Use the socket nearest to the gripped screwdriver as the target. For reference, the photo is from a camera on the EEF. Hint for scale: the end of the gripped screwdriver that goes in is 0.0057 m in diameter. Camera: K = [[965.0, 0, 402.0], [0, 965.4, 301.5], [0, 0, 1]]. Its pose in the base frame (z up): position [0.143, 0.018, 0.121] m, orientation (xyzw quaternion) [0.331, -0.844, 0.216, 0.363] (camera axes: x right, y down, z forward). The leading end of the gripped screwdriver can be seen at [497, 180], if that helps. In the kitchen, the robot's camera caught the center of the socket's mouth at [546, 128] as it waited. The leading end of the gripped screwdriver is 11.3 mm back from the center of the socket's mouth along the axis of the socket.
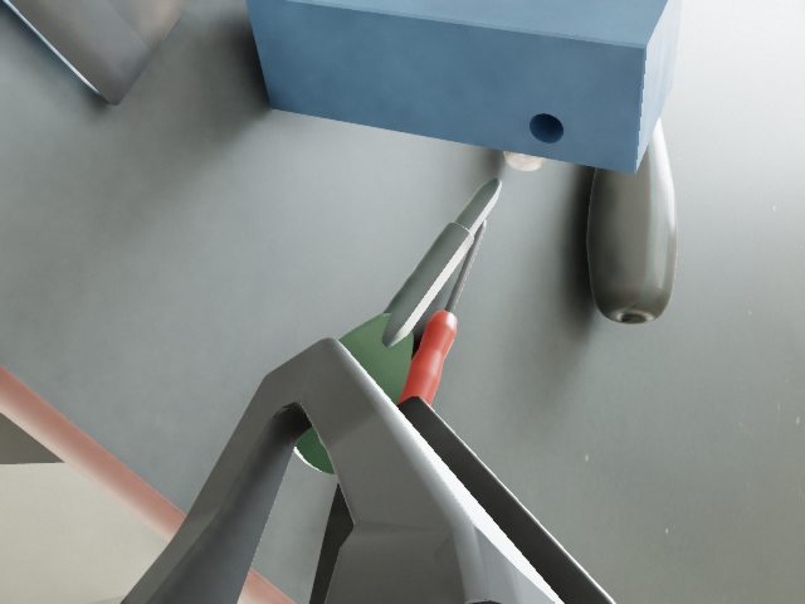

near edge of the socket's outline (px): [553, 116]
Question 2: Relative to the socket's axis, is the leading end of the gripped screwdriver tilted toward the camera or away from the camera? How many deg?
19° toward
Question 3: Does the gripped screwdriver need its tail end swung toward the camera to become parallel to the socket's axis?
yes
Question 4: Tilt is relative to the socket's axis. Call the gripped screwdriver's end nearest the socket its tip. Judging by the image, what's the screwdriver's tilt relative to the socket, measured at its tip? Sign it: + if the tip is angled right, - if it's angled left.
6°
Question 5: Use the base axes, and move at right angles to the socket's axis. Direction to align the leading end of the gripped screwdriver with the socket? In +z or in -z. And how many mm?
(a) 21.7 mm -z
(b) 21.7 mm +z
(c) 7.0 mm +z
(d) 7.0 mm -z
c
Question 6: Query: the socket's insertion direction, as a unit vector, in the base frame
[0.00, -1.00, 0.00]
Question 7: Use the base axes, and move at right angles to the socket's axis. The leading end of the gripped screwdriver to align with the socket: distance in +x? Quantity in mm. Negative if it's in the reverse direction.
+1.5
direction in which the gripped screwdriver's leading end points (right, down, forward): [0.56, -0.77, 0.31]
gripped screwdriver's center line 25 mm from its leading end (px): [421, 285]
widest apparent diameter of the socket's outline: 36 px
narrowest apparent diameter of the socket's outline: 28 px
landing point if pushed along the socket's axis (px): [518, 143]
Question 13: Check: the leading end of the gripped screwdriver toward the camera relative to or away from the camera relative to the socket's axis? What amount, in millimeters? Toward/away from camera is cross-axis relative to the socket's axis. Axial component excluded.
6.4 mm away
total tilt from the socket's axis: 20°
